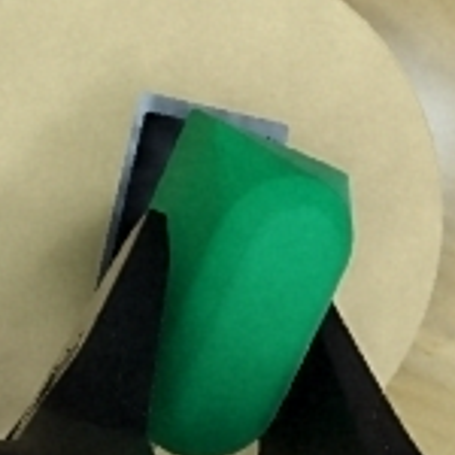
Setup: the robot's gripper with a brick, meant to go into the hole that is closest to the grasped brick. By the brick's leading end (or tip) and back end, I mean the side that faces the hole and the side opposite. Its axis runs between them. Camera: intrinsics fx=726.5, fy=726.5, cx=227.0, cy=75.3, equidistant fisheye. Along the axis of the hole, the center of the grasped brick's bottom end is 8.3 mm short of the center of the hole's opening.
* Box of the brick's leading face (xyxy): [80, 105, 314, 399]
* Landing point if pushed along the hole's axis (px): (188, 253)
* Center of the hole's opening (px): (181, 261)
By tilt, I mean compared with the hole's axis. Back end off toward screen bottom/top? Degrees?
Toward screen bottom, 2°
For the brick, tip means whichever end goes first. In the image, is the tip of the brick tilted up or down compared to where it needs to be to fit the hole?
up
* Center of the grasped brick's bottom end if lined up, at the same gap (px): (191, 272)
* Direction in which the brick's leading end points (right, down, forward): [-0.29, -0.09, 0.95]
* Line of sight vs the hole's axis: 23°
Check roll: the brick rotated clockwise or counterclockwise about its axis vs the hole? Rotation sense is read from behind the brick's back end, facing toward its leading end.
Clockwise
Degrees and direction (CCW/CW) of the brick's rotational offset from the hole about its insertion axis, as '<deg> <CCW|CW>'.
10 CW
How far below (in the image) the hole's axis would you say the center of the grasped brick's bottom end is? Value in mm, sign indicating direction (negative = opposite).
-1.9
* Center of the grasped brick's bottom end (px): (198, 263)
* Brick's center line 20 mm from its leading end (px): (224, 296)
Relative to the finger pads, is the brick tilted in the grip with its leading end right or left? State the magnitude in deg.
0°
